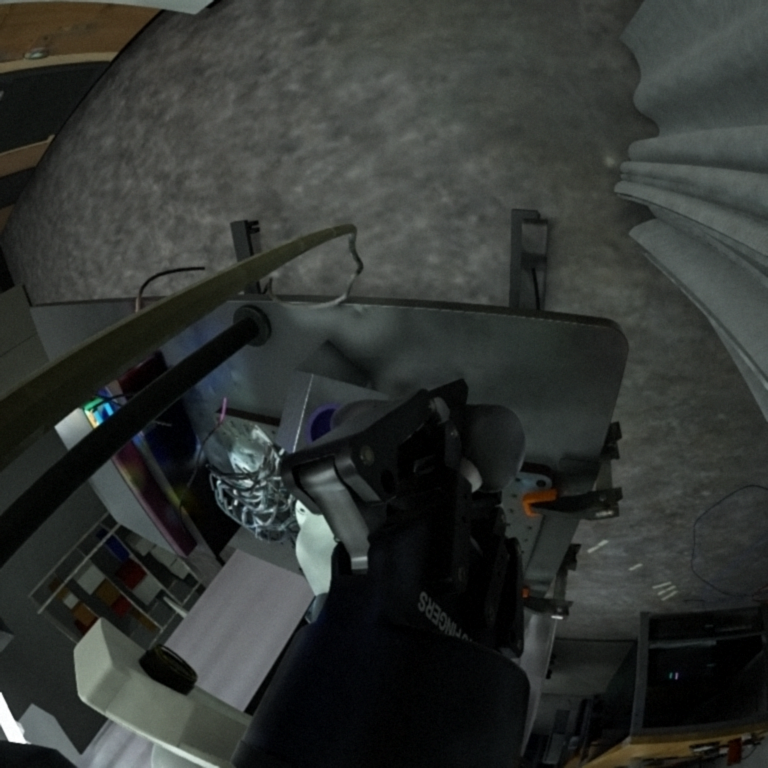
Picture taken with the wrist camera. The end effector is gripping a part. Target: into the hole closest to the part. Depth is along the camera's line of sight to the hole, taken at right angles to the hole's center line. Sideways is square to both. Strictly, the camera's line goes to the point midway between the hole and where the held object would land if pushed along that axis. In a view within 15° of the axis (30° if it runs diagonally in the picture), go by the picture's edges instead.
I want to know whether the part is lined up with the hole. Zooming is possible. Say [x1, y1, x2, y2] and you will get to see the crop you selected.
[240, 340, 390, 490]
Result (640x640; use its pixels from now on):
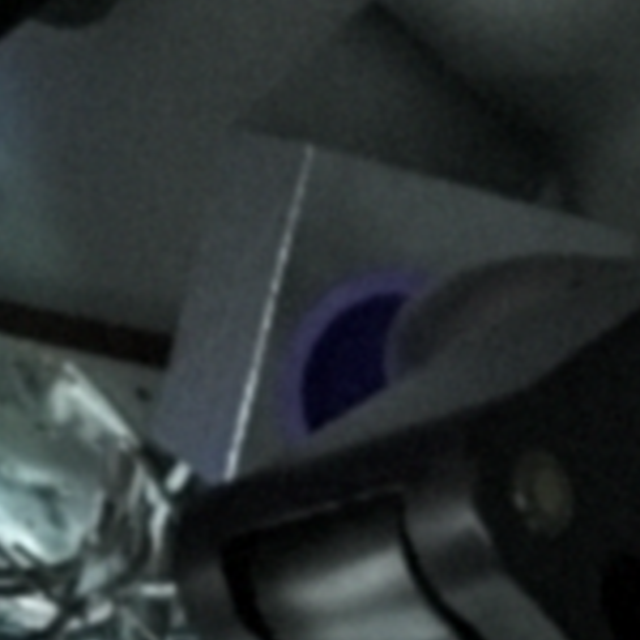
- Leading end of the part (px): (444, 354)
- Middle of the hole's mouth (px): (389, 386)
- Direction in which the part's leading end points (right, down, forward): [-0.55, -0.01, 0.84]
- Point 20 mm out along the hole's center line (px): (434, 407)
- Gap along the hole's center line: 33.3 mm
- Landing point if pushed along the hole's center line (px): (366, 323)
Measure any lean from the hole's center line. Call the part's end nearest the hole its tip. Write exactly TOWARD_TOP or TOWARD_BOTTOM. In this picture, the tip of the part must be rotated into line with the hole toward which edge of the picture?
TOWARD_TOP
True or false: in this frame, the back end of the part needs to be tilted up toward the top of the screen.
False
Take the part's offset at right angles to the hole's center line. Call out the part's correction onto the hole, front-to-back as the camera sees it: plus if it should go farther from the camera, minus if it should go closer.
+9.9 mm
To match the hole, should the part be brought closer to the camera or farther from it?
Farther
